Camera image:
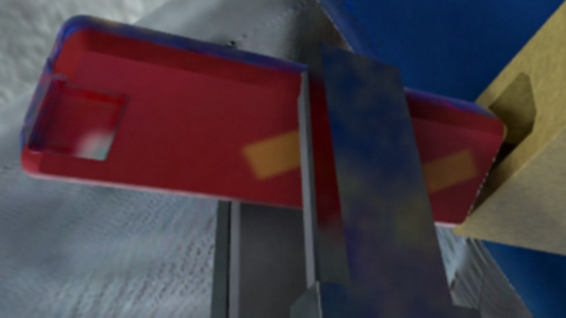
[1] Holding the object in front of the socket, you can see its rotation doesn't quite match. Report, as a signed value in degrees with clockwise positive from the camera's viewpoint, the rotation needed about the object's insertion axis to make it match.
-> +30.2 degrees
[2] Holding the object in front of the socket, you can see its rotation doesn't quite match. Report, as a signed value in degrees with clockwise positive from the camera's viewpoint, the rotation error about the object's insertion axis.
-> -30.2 degrees
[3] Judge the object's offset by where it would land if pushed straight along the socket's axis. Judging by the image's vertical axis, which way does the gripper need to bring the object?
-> Up
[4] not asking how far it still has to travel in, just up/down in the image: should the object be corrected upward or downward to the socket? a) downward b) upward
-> b
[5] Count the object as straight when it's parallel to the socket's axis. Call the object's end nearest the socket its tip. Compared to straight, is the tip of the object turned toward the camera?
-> No
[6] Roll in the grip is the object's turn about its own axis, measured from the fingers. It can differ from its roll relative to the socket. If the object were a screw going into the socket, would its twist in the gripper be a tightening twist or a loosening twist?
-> It would be a loosening twist of 25.2 degrees.
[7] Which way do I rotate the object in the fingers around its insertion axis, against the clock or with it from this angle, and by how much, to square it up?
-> With the clock, 25.2°
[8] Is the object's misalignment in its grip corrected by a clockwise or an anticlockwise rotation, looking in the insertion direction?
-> Clockwise
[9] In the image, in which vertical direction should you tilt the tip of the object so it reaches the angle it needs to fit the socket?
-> Down
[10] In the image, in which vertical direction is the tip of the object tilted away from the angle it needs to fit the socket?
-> Up
